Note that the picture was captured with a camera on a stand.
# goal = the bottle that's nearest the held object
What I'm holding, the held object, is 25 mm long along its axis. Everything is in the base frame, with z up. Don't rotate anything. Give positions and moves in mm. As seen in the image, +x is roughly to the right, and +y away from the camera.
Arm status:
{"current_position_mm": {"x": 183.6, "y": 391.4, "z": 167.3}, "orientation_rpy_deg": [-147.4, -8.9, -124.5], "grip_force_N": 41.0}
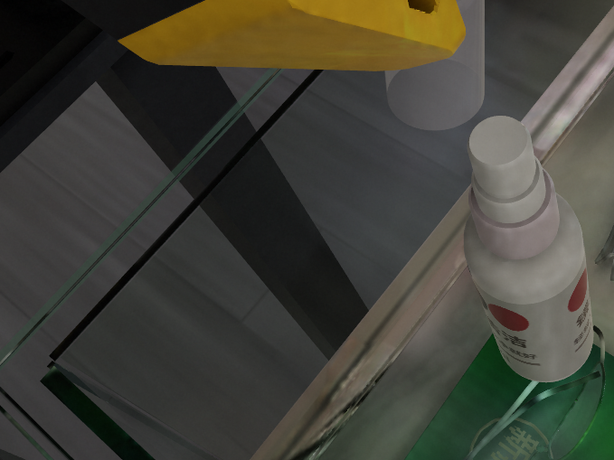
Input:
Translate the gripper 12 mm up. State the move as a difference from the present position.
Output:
{"x": 0.0, "y": 0.0, "z": 12.0}
